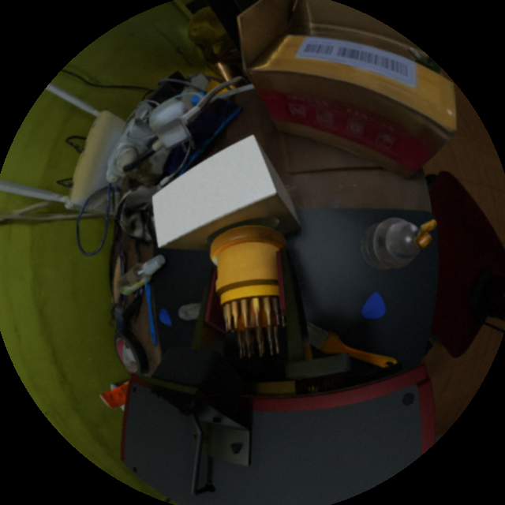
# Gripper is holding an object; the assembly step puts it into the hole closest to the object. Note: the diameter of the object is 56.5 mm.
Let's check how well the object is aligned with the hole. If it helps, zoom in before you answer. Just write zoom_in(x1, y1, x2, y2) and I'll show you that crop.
zoom_in(170, 210, 380, 420)
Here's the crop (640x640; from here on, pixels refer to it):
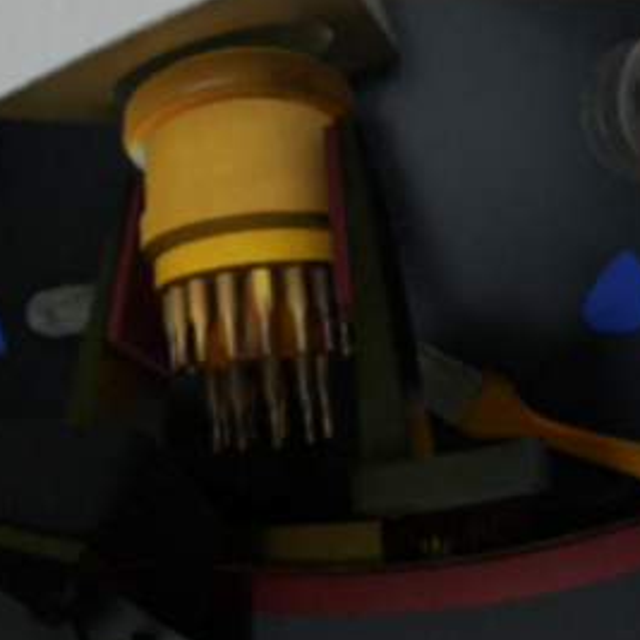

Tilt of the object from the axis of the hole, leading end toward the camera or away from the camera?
away

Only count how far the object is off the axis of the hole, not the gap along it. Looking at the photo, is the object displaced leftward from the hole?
No

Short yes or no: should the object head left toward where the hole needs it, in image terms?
Yes

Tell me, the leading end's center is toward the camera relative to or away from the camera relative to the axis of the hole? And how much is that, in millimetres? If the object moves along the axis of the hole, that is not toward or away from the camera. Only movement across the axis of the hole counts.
Can't tell exactly from this view: somewhere between 2 mm toward and 9 mm away. I'd look again from closer, or from another side.

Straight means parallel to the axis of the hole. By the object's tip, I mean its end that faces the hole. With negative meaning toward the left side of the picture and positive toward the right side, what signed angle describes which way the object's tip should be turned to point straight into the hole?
-9°

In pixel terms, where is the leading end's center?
(238, 111)

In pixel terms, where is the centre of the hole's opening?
(221, 70)

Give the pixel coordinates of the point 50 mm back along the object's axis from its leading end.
(259, 313)

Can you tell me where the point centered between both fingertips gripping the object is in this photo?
(250, 182)

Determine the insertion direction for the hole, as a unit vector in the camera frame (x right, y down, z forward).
[-0.27, -0.95, 0.13]

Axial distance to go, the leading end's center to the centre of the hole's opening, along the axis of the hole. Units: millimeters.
12 mm

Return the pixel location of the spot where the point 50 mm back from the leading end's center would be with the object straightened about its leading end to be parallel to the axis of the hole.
(293, 305)

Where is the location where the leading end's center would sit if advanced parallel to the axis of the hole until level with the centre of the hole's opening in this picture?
(226, 68)
